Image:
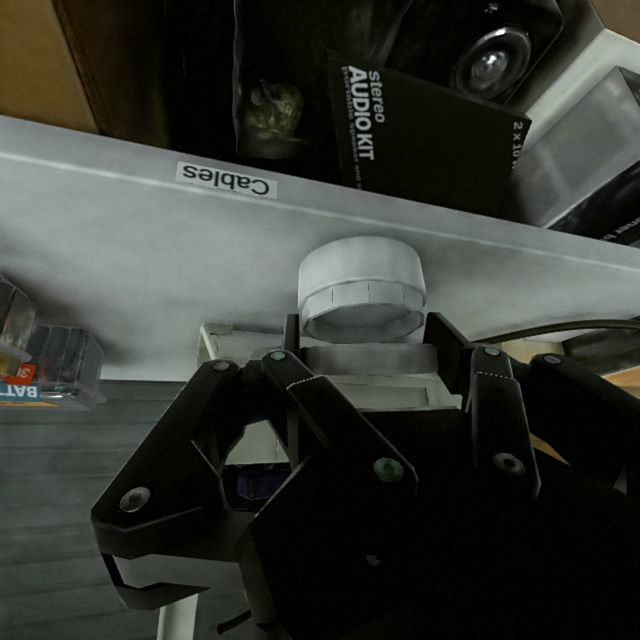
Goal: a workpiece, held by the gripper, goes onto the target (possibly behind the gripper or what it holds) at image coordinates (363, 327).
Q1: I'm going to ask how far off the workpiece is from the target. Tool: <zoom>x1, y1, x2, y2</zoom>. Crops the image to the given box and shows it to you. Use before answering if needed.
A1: <zoom>230, 230, 460, 460</zoom>
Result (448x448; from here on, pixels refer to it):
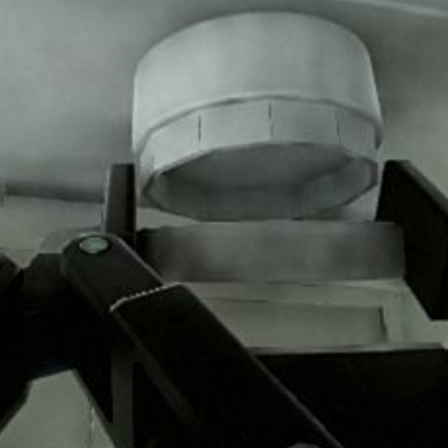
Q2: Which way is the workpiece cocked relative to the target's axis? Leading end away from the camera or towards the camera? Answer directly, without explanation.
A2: towards
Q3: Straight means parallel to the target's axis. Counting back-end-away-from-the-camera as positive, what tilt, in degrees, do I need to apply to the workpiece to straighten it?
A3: -14 degrees
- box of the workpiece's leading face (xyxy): [130, 219, 401, 232]
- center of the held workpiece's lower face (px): (262, 227)
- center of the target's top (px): (259, 189)
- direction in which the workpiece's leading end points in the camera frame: [-0.02, -0.99, 0.12]
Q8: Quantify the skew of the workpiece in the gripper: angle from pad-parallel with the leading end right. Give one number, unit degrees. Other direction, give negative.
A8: 0
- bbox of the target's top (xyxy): [143, 141, 379, 223]
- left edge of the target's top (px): (143, 198)
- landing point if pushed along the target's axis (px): (259, 192)
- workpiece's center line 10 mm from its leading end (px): (264, 269)
